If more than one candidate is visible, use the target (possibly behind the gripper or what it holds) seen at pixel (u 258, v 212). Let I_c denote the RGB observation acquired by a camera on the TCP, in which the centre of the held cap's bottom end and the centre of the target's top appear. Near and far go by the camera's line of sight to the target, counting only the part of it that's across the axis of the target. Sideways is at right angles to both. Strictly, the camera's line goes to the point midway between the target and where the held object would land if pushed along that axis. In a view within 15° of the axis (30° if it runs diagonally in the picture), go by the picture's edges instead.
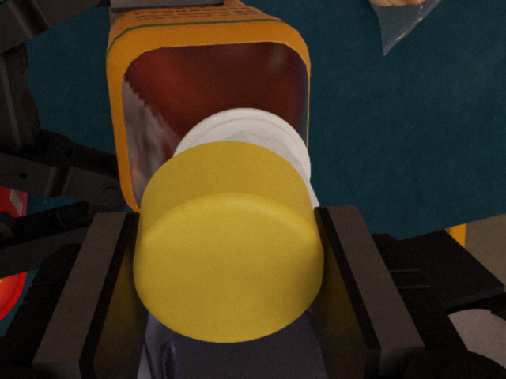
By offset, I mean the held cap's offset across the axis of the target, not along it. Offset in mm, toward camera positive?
7 mm

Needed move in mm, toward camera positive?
-7 mm

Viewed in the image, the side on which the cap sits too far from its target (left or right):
Left

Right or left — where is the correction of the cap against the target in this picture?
Right

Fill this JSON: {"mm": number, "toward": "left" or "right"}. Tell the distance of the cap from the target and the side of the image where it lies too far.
{"mm": 6, "toward": "left"}

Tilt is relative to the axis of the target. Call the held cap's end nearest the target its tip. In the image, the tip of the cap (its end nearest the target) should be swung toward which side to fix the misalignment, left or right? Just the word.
left

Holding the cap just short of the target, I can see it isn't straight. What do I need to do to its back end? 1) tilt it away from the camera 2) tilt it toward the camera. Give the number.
2

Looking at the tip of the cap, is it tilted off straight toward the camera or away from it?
Toward

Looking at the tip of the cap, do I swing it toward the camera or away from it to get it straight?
Away
